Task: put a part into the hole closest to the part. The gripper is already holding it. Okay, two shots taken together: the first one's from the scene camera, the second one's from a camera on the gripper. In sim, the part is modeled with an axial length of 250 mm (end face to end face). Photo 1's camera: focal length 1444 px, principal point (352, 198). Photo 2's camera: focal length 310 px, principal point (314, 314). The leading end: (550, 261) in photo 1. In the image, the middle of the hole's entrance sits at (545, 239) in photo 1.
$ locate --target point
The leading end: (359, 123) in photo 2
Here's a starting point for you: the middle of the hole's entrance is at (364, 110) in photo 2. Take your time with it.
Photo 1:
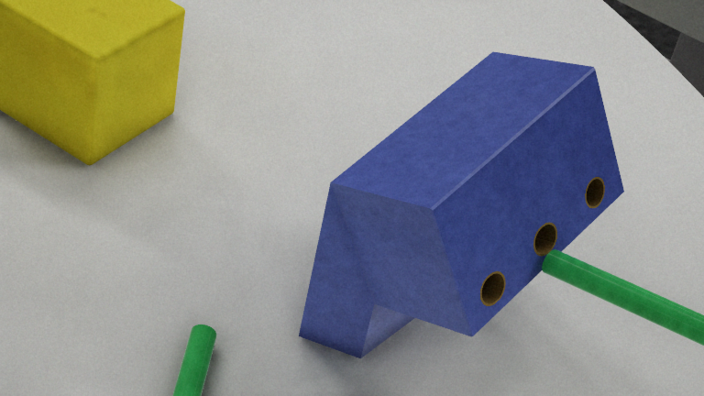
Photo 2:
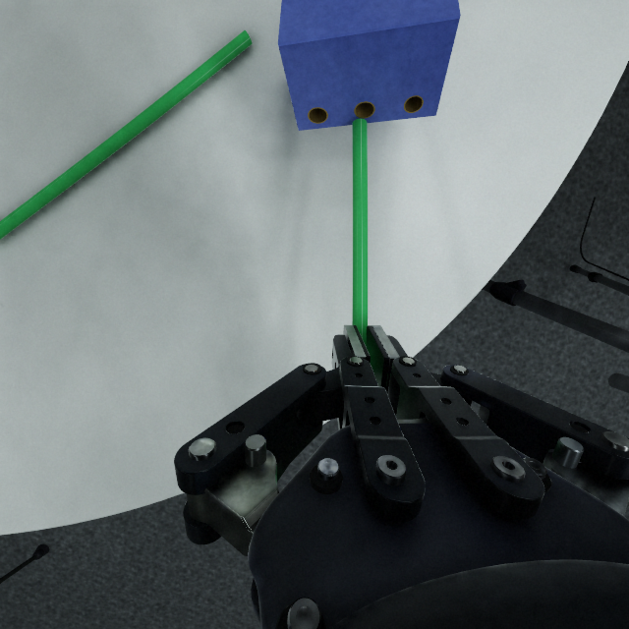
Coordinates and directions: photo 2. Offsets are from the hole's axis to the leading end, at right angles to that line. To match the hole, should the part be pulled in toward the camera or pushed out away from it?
Pulled in
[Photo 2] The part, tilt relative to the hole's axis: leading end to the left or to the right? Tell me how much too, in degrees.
right, 1.5°
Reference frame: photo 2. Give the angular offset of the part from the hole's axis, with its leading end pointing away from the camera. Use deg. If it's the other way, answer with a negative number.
-10.6
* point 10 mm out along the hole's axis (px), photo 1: (570, 245)
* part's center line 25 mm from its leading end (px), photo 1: (615, 291)
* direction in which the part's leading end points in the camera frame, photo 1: [-0.71, -0.34, 0.61]
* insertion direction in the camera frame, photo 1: [-0.69, -0.18, 0.70]
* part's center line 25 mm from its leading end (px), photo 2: (359, 163)
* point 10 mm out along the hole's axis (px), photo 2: (364, 123)
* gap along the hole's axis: 3 mm
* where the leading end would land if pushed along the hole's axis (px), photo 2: (359, 120)
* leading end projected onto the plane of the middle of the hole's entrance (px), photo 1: (544, 259)
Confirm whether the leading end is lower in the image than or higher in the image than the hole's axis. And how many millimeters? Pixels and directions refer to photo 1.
lower, 6 mm
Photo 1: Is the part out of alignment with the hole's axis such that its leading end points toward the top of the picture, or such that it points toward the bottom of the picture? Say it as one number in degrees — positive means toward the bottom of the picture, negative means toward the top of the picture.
-8.5
